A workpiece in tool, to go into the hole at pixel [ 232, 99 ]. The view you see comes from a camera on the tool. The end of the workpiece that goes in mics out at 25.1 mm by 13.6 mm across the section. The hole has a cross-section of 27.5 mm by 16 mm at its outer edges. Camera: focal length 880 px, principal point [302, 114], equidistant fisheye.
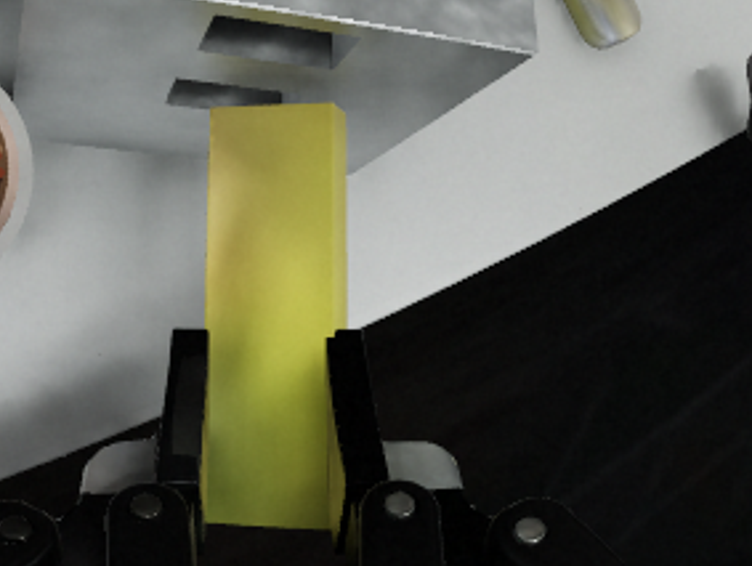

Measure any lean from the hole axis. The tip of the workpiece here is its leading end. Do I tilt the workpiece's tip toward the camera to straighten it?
No.
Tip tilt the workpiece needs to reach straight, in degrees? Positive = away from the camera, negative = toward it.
+5.5°
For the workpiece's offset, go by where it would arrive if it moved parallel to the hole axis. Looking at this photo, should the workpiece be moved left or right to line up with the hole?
It should be moved left.
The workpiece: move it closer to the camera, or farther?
Farther
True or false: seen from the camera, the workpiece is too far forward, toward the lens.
True
